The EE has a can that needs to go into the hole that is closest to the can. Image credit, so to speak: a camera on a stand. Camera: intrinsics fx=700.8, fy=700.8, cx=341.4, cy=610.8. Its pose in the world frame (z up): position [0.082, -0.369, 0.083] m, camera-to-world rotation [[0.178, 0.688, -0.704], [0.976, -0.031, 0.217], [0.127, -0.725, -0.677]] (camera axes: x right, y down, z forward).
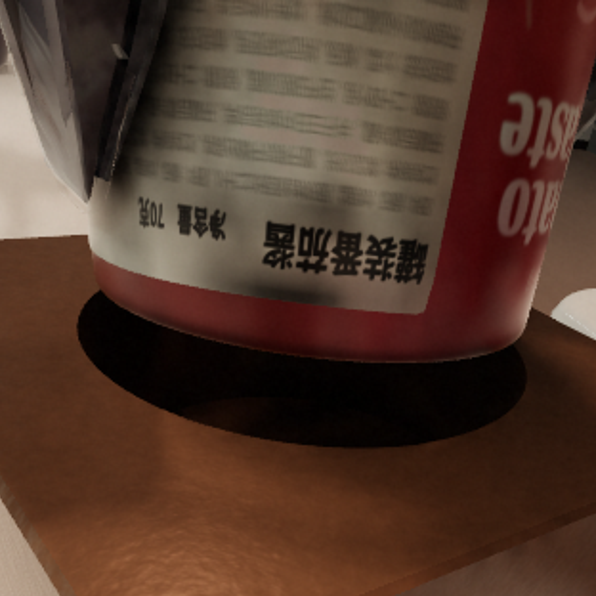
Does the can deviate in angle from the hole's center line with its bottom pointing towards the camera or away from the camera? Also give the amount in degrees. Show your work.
If it were straight, the can would be seen about 71° from end-on
It's seen about 78° from end-on
Its top leans 78 - 71 = 7° away from the camera, so its bottom points towards the camera
=> Towards, 7°

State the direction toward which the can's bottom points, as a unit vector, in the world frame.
[0.13, -0.01, -0.99]

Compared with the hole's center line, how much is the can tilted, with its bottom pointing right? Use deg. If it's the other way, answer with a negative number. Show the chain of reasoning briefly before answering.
Bottom at [314, 300]
20 mm back along its center line: [332, 105]
If it were straight, that would be at [333, 107]
The difference has a component of 2.0 px left
At about 9.36 px/mm, that's 2.0 / 9.36 = 0.2 mm
Its top leans asin(0.2 / 20) = 1° that way, so its bottom points right
=> 1

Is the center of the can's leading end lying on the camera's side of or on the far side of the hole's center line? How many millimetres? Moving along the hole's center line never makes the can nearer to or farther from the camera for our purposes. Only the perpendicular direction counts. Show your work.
Bottom at [314, 300], hole at [309, 332]
Gap along the axis ≈ 4.0 mm
Pushed straight in, it lands at [311, 332]
Its miss has a component of 0.3 px away from the camera
Scale that way ≈ 3.04 px/mm
Offset = 0.3 / 3.04 = 0.1 mm
=> Far side, 0.1 mm

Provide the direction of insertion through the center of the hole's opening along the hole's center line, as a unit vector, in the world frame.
[0.00, 0.00, -1.00]

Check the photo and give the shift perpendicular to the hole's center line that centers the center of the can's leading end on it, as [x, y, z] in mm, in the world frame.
[0.0, -0.3, 0.0]

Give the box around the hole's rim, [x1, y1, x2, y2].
[78, 257, 526, 447]

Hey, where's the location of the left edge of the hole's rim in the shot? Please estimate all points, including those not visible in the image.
[84, 303]

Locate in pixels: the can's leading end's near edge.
[308, 361]

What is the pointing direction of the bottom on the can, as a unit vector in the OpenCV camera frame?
[-0.12, 0.81, 0.58]

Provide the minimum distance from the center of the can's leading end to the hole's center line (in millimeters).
0.3 mm
